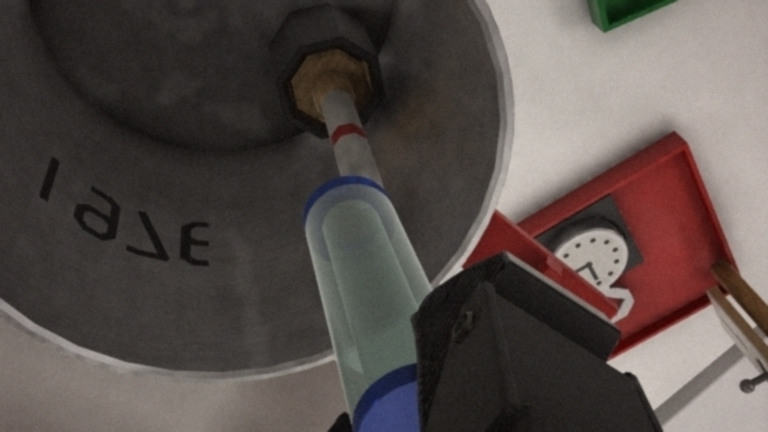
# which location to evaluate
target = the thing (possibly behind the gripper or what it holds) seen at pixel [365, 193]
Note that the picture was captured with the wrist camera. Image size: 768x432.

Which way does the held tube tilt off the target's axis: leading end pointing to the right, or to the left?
left

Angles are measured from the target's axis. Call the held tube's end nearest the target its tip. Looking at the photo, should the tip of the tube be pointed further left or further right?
It should be pointed further right.

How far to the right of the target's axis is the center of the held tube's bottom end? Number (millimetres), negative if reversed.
-7.3

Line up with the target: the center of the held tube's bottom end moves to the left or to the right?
right

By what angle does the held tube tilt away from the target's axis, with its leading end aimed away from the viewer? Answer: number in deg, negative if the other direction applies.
5

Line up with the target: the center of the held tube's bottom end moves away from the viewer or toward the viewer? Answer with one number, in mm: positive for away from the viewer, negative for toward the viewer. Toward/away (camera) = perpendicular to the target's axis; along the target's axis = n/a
-0.3

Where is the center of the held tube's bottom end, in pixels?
(348, 216)

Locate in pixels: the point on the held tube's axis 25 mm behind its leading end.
(362, 257)

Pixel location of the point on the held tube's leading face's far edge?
(359, 253)

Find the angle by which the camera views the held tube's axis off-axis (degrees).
29°

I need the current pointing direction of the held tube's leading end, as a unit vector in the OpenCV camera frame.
[-0.20, -0.46, 0.87]

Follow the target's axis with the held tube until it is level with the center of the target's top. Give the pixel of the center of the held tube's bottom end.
(343, 201)

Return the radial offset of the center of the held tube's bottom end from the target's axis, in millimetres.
7.3 mm
